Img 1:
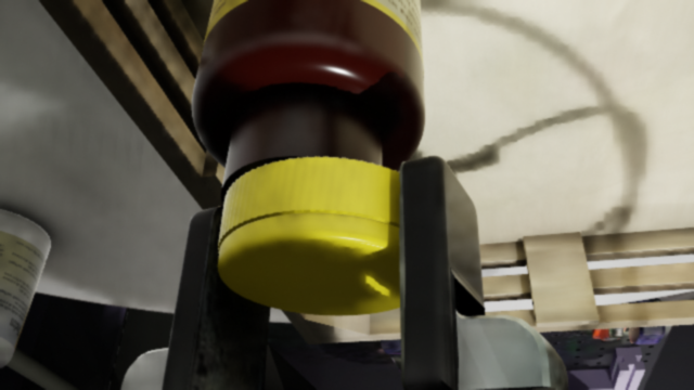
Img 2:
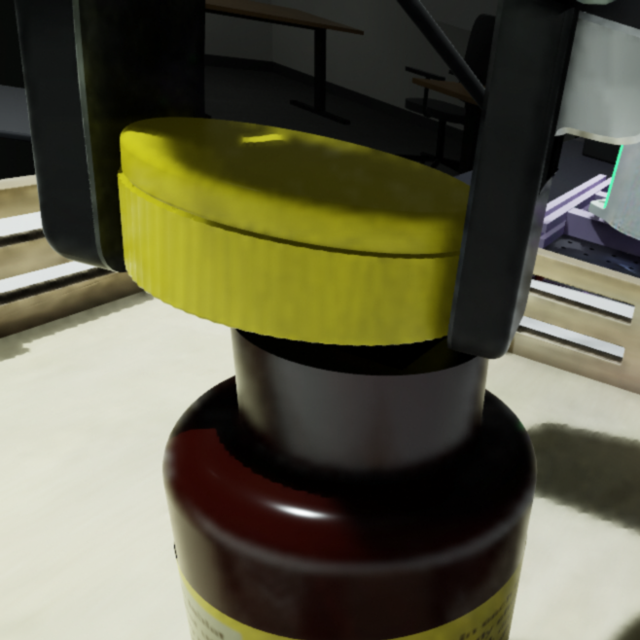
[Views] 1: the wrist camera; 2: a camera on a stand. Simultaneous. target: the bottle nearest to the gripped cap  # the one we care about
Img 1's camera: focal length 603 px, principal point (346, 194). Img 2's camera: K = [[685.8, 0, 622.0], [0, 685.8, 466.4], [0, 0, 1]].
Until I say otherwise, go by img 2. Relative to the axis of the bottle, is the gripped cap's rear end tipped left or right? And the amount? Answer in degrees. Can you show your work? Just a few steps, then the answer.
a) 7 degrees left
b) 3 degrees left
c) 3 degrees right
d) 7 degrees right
Leading end at (317, 281)
10 mm back along its center line: (321, 201)
If it were straight, that would be at (315, 201)
The difference has a component of 5.5 px right
At about 9.14 px/mm, that's 5.5 / 9.14 = 0.6 mm
Its rear end leans asin(0.6 / 10) = 3° that way, so its leading end points left
Answer: c

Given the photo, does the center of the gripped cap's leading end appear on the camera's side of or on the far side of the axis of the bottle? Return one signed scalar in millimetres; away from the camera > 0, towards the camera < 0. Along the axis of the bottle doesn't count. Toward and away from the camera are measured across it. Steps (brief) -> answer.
Img 2: leading end at (317, 281), bottle at (368, 316)
Img 1: leading end at (329, 212), bottle at (301, 205)
Let g be the gap along the axis, d the offset away from img 2's camera, and s the offset to the right in img 2
s ≈ -6.1 mm
In img 2 it looks 3.9 mm out along the axis: 0.91 g + 0.41 d + 0.01 s = 3.9
In img 1 it looks 5.5 mm across the axis (right is positive): 0.79 d - 0.61 s = 5.5
Solving: g = 3.3 mm, d = 2.3 mm
Answer: +2.3

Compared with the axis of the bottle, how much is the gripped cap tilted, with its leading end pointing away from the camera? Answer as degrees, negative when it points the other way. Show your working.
Leading end at (317, 281)
10 mm back along its center line: (321, 201)
If it were straight, that would be at (315, 201)
The difference has a component of 1.3 px away from the camera
At about 2.42 px/mm, that's 1.3 / 2.42 = 0.5 mm
Its rear end leans asin(0.5 / 10) = 3° that way, so its leading end points towards the camera
Answer: -3
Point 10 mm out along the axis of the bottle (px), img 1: (297, 249)
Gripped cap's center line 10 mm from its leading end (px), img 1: (327, 260)
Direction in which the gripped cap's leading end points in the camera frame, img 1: [0.04, -0.87, 0.49]
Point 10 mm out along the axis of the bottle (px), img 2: (370, 241)
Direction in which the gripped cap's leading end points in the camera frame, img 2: [-0.25, 0.84, 0.48]
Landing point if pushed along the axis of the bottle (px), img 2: (318, 305)
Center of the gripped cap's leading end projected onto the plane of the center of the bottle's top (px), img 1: (330, 198)

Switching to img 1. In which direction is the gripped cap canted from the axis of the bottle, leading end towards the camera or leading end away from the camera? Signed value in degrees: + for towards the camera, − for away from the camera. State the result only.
+5

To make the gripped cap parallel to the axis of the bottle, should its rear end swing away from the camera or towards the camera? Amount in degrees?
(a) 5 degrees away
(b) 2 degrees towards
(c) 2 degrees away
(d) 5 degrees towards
d
